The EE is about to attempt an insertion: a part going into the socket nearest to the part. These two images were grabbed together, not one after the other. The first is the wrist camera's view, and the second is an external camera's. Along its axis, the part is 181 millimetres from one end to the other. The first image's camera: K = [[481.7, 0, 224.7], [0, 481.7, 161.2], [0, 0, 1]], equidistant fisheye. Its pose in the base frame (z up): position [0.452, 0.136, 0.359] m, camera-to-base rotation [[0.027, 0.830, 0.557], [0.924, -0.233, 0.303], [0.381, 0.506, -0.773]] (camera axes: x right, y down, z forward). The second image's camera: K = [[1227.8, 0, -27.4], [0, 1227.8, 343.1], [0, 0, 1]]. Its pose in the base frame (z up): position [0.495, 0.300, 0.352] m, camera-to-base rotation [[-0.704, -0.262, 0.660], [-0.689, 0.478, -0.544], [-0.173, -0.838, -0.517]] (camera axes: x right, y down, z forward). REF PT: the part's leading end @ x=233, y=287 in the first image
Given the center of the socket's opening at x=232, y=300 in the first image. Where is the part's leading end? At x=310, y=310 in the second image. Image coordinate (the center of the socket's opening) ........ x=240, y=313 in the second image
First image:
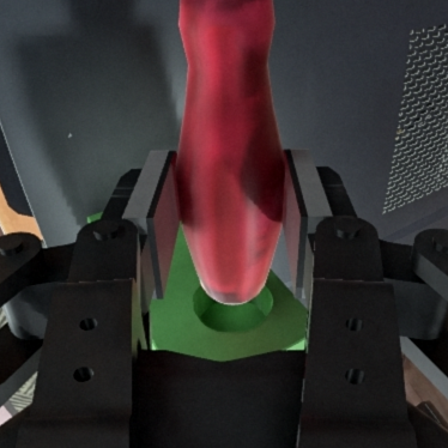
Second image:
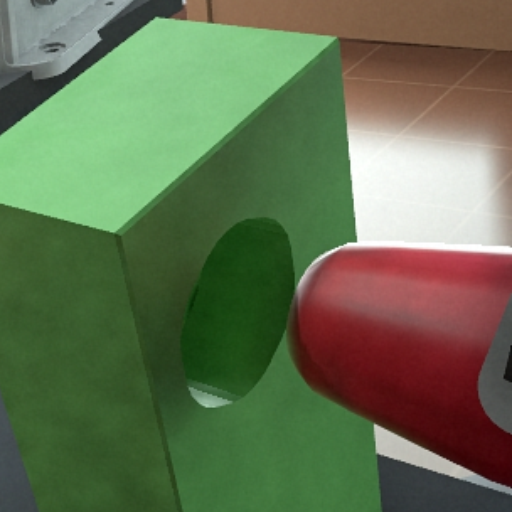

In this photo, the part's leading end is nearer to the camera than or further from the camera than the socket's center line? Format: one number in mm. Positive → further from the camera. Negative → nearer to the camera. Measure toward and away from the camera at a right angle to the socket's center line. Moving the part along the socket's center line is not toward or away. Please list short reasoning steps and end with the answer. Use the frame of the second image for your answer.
The second image: leading end at x=310, y=310, socket at x=240, y=313
The first image: leading end at x=233, y=287, socket at x=232, y=300
Let g be the gap along the axis, d the offset away from the second image's camera, and s the offset downward in the second image
s ≈ -3.1 mm
In the second image it looks 8.8 mm out along the axis: 0.87 g + 0.5 d = 8.8
In the first image it looks 0.5 mm across the axis (right is positive): -0.97 d + 0.25 s = 0.5
Solving: g = 10.9 mm, d = -1.3 mm
Answer: -1.3
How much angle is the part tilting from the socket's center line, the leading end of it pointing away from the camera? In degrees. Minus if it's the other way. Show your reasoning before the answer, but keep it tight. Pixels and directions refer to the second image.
If it were straight, the part would be seen about 63° from end-on
It's seen about 63° from end-on
Its back end leans 63 - 63 = 0°
Answer: 0
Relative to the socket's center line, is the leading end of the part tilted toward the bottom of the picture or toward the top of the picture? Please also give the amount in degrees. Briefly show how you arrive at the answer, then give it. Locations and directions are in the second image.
Leading end at x=310, y=310
20 mm back along its center line: x=453, y=346
If it were straight, that would be at x=452, y=349
The difference has a component of 2.9 px toward the top of the picture
At about 8.08 px/mm, that's 2.9 / 8.08 = 0.4 mm
Its back end leans asin(0.4 / 20) = 1° that way, so its leading end points toward the bottom of the picture
Answer: Down, 1°
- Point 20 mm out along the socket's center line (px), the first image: x=231, y=261
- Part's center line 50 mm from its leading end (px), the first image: x=230, y=163
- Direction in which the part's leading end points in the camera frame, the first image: [0.03, 0.82, 0.57]
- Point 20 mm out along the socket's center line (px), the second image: x=369, y=350
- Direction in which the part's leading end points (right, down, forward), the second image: [-0.71, -0.24, 0.67]
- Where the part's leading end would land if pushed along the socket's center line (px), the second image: x=242, y=291
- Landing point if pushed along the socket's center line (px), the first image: x=233, y=307
